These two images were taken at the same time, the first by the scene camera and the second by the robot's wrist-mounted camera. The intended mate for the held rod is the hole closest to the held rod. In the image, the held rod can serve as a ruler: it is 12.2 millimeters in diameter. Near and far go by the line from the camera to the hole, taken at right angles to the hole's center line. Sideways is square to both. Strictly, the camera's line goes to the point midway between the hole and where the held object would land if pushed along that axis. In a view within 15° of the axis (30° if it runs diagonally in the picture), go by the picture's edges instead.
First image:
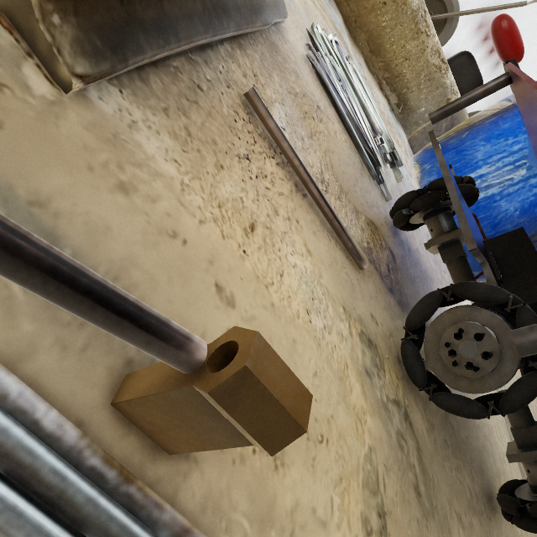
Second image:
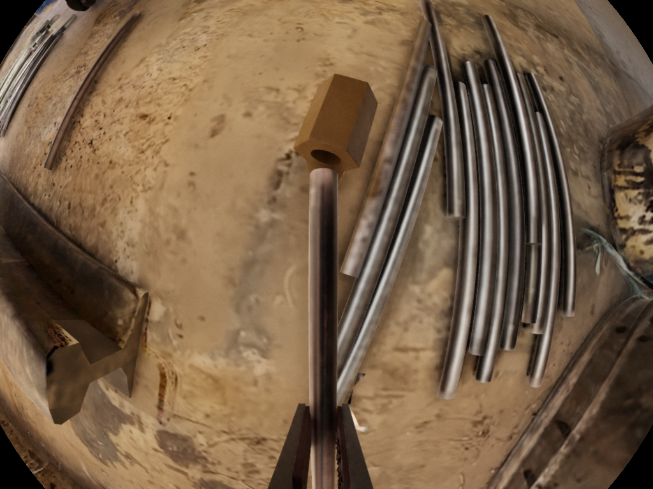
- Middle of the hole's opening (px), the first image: (222, 356)
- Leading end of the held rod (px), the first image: (195, 357)
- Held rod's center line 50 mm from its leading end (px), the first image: (62, 280)
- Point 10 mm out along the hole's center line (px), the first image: (203, 336)
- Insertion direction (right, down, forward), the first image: [0.55, 0.73, 0.41]
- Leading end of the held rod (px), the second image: (323, 172)
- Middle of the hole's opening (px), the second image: (325, 157)
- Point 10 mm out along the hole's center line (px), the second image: (318, 179)
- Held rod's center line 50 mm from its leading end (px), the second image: (323, 287)
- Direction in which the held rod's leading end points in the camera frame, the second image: [0.00, -1.00, 0.09]
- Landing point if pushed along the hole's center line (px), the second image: (326, 165)
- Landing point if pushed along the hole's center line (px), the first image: (201, 363)

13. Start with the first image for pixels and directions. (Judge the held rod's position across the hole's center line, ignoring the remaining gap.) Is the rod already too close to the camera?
No

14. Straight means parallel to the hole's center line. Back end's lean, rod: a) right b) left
b

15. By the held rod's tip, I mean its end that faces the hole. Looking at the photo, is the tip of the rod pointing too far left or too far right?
It's pointing too far right.

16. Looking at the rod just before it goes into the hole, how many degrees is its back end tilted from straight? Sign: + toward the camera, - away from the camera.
+12°

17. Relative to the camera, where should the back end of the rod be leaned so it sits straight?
Away from the camera

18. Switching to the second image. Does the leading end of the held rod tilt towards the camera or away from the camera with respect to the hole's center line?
Away

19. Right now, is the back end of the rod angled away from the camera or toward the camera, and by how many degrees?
Toward the camera, 3 degrees

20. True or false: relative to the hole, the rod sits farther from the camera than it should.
True
